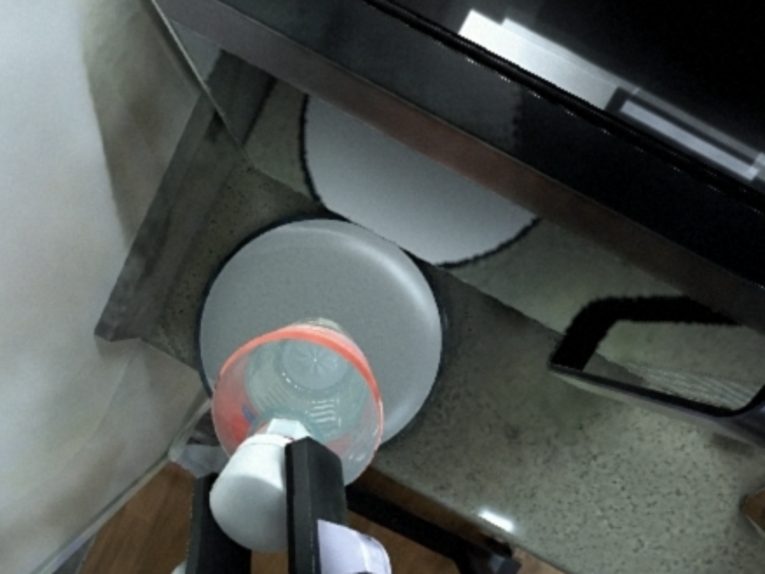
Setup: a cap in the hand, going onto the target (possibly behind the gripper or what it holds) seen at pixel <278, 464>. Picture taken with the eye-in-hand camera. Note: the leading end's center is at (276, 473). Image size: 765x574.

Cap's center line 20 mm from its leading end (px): (253, 515)
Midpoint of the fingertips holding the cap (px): (266, 464)
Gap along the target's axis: 9 mm
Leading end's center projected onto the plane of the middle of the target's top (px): (279, 463)
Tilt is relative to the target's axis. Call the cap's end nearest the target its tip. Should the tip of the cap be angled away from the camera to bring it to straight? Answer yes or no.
yes
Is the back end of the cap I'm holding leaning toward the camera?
No.
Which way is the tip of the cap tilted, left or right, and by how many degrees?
Right, 7 degrees
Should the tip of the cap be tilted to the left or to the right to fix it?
The tip should be tilted to the left.
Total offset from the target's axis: 0 mm
